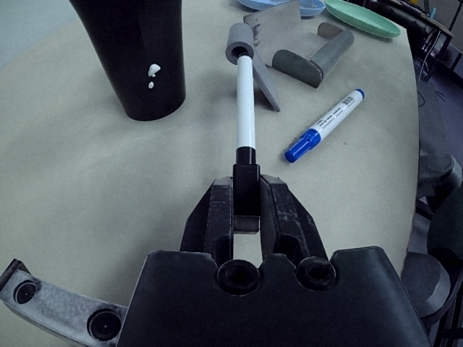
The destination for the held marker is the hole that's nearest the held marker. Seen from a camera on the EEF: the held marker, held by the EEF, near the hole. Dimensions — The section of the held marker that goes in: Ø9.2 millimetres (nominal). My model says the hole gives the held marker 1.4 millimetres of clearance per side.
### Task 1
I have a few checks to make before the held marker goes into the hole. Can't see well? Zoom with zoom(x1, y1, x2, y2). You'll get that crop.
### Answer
zoom(180, 10, 280, 110)
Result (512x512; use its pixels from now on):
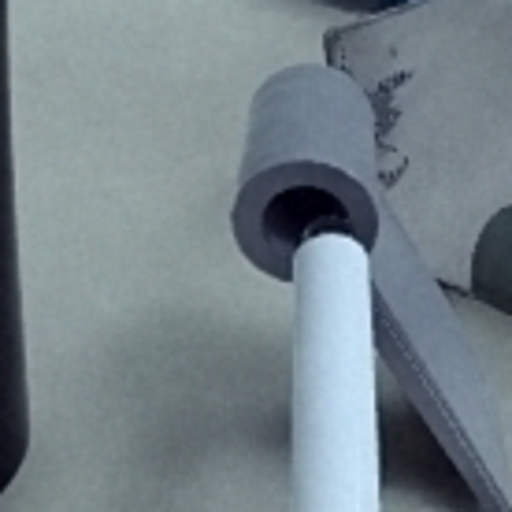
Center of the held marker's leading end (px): (330, 236)
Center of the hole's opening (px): (305, 224)
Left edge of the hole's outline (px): (260, 223)
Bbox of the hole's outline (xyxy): [260, 186, 349, 261]
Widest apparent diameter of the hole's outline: 89 px
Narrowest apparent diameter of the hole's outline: 75 px
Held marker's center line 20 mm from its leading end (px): (332, 338)
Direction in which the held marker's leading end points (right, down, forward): [0.02, -0.93, 0.37]
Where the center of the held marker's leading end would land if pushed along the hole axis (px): (330, 211)
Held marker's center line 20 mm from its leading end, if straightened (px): (329, 314)
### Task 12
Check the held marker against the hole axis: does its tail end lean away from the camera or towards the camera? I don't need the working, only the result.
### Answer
Away
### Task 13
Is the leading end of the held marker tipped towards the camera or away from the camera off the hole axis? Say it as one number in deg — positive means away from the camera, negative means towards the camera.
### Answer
-11
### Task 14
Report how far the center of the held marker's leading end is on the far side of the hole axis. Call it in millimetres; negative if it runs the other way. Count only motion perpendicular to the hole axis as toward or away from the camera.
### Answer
-2.2
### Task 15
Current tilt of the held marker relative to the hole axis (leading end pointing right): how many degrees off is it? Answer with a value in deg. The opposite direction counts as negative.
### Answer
-1
